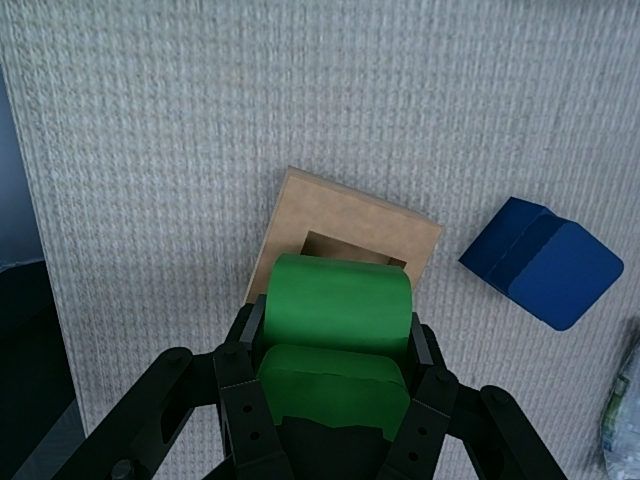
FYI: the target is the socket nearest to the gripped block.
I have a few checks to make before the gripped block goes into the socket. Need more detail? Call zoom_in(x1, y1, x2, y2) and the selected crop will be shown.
zoom_in(130, 160, 450, 480)
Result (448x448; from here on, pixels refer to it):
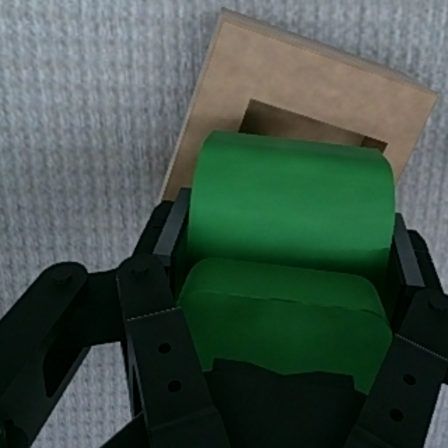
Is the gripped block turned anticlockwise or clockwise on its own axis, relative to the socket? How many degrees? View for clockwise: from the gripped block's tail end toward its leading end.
13° anticlockwise
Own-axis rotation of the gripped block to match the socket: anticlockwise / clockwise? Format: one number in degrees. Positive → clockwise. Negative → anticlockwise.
+13
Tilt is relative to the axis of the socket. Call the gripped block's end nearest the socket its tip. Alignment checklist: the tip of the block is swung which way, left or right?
right
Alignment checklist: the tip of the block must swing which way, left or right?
left
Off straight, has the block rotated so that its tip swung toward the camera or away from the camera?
Away from the camera
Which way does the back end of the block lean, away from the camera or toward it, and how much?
Toward the camera, 11 degrees.
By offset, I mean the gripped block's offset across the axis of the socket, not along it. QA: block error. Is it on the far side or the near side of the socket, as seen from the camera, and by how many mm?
Near side, 6.5 mm
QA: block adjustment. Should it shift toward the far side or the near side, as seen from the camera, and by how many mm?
Far side, 6.5 mm
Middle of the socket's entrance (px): (294, 186)
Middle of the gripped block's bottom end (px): (285, 218)
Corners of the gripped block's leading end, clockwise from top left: (212, 129), (378, 149), (355, 304), (197, 284)
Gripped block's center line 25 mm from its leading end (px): (285, 245)
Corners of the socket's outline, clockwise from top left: (250, 98), (388, 143), (332, 263), (202, 228)
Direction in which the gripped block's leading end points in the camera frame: [0.04, -0.14, 0.99]
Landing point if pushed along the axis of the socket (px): (275, 178)
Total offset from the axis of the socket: 0.0098 m
